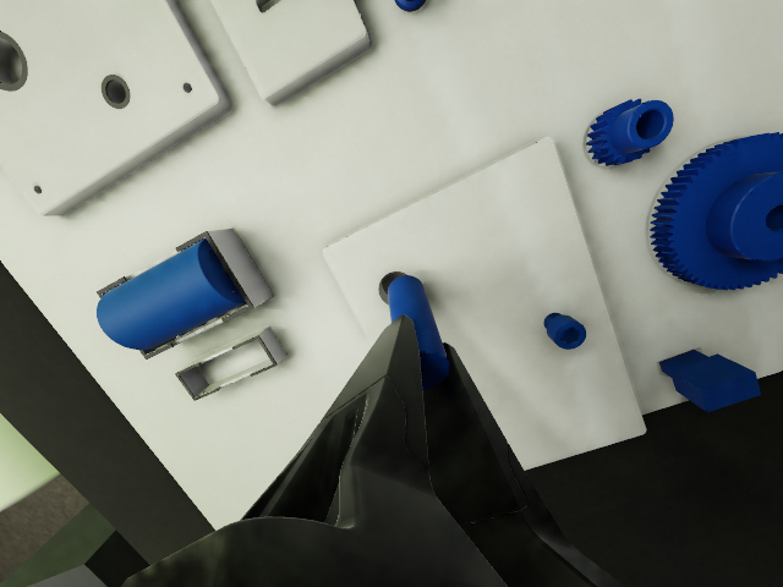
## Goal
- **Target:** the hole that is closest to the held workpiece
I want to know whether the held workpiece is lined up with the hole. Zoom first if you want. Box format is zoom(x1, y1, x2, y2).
zoom(310, 220, 480, 390)
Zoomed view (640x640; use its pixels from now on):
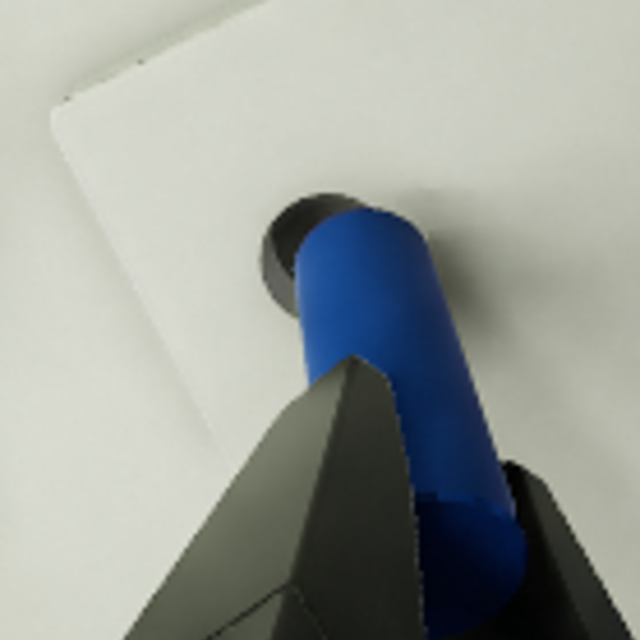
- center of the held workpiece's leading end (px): (362, 267)
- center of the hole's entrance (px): (329, 262)
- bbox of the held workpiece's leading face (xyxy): [294, 206, 430, 324]
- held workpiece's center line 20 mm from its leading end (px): (384, 364)
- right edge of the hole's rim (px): (398, 271)
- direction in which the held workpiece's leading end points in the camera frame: [-0.07, -0.50, 0.86]
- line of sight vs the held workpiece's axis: 31°
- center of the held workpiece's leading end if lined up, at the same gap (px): (327, 272)
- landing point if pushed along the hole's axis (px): (363, 256)
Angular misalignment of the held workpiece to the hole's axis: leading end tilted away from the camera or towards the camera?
towards
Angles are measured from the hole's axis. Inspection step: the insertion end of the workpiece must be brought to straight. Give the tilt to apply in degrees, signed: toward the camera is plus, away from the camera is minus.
-13°
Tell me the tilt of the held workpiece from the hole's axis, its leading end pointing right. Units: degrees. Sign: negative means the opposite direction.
-9
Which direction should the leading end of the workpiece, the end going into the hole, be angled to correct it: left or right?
right
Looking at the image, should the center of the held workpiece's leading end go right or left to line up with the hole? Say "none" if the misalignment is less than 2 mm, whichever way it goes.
left
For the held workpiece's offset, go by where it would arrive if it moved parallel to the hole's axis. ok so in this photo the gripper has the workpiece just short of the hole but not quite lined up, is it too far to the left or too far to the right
too far to the right
